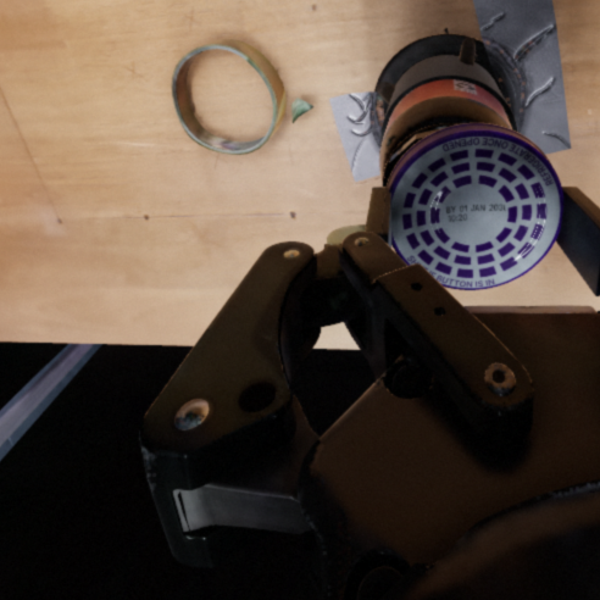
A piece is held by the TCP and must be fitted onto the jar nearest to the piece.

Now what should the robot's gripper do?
Tilt the piece's rear end 6° left, pivoting on its leading end. Shift the piece 8 mm left and 6 mm farther from the camera. Then push it straight on.

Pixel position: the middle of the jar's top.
(449, 196)

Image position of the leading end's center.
(470, 206)

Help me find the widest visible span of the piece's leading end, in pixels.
176

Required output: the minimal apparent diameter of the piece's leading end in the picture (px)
155

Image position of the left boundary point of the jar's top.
(381, 201)

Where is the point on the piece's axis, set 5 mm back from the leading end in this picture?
(472, 212)

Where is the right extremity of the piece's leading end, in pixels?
(559, 195)

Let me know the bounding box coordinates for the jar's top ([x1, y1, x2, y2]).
[381, 131, 520, 254]

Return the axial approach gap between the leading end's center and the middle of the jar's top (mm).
20

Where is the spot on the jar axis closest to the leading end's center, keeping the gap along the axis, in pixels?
(450, 221)

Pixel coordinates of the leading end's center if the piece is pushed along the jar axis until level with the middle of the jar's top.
(467, 182)
